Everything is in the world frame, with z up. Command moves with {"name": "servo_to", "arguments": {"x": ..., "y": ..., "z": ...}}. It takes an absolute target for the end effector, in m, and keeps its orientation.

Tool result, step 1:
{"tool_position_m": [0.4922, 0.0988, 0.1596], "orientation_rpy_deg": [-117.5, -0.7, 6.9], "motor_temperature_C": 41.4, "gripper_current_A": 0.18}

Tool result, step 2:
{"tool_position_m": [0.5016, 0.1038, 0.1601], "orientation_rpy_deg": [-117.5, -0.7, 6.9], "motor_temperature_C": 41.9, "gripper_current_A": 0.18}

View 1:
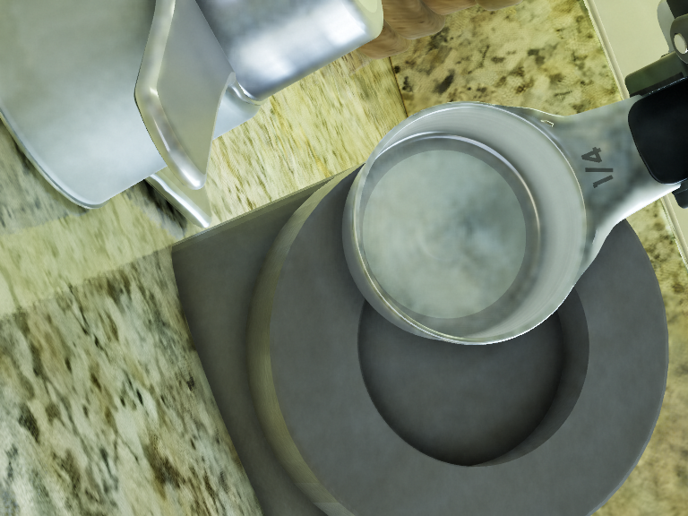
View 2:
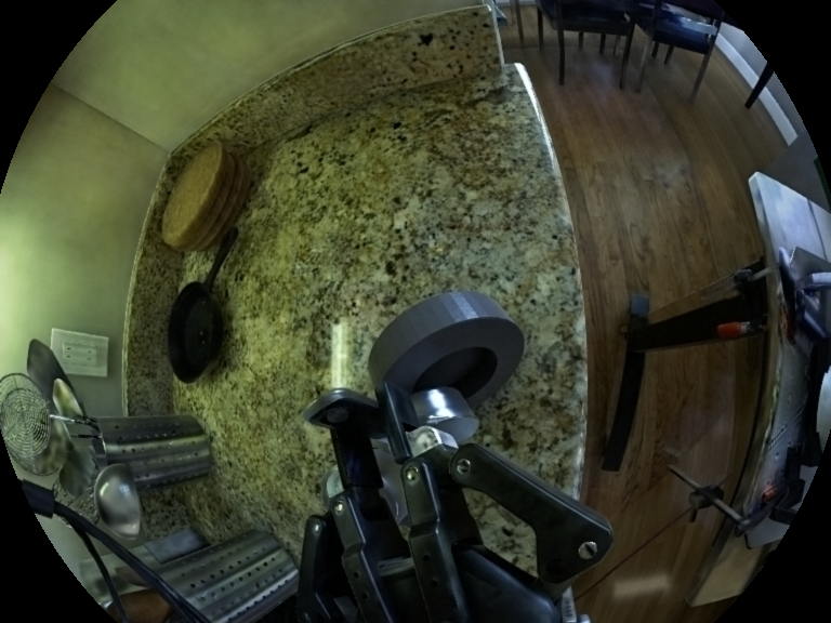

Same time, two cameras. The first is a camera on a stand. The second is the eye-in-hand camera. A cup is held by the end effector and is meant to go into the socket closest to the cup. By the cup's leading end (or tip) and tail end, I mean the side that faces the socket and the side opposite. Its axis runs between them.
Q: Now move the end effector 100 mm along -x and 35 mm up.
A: {"name": "servo_to", "arguments": {"x": 0.4016, "y": 0.1038, "z": 0.1951}}
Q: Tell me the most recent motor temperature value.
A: 41.9 C
